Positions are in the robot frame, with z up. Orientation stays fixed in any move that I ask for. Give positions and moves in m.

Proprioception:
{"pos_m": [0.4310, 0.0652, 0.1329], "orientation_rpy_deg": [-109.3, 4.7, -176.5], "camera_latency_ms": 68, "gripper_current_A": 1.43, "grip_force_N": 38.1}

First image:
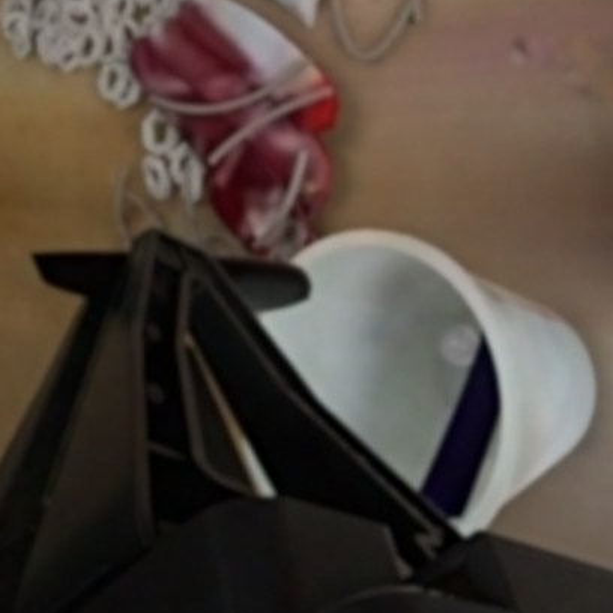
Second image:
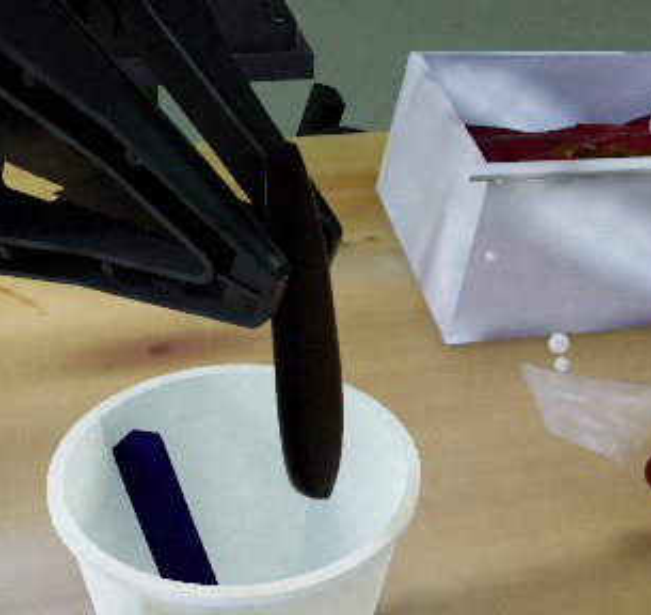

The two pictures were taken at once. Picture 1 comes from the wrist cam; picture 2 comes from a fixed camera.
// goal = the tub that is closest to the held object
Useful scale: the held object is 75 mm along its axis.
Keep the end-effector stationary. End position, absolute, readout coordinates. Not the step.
[0.4310, 0.0652, 0.1329]

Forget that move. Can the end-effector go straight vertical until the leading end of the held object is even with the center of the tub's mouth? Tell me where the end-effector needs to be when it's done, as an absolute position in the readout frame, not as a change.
[0.4310, 0.0652, 0.1231]
